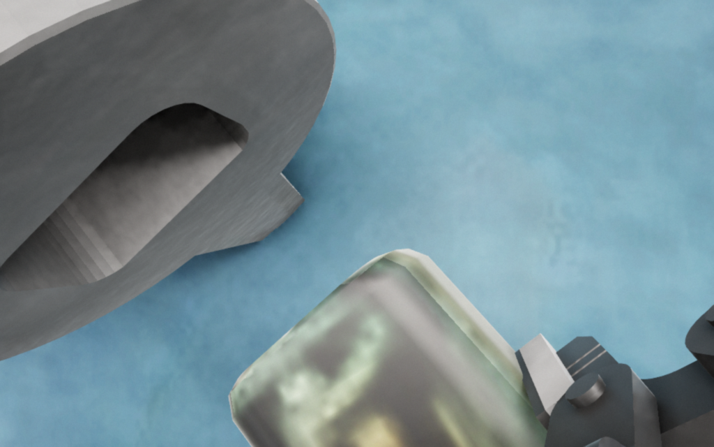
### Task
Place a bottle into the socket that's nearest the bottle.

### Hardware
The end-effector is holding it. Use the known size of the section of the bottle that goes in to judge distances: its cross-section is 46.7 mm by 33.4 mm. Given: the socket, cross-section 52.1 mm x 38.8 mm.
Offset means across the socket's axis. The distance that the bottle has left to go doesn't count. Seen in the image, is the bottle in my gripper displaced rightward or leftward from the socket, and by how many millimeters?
Rightward, 15.0 mm
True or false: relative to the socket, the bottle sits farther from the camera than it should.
True
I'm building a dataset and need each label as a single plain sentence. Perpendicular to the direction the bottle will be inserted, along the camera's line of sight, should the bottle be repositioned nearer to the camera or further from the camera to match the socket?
It should be repositioned nearer to the camera.
